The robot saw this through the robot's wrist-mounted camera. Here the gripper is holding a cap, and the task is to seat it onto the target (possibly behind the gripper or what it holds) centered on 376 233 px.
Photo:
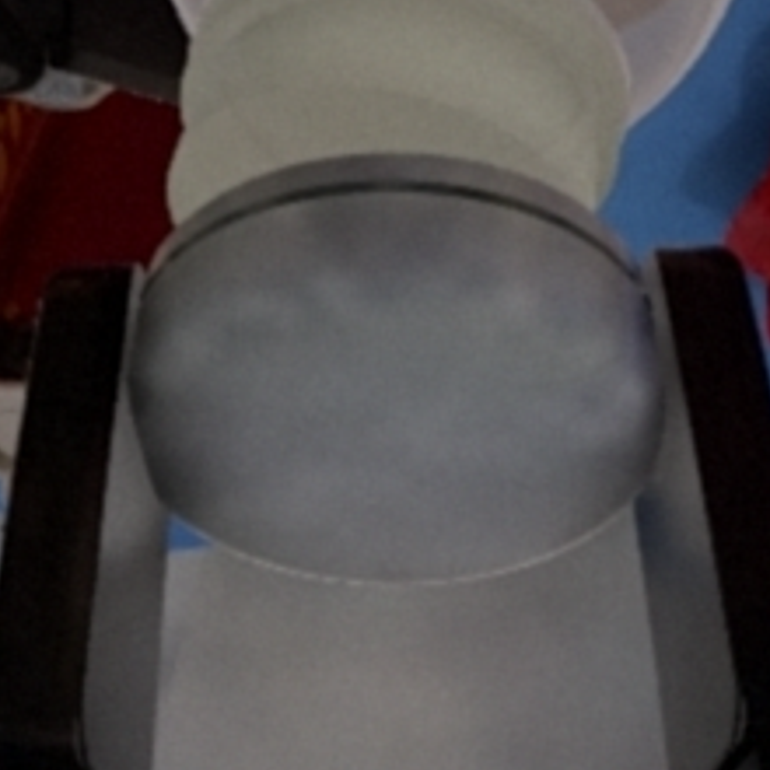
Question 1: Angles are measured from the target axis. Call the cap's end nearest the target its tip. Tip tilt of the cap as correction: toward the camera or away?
As correction, the tip should be tilted 8.0° toward the camera.
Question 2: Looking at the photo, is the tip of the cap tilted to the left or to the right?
To the left.
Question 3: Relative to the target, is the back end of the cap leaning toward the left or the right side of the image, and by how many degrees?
Toward the right side, 7.0 degrees
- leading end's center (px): (394, 337)
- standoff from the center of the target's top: 9.8 mm
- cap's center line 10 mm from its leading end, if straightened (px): (374, 450)
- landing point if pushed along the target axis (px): (413, 238)
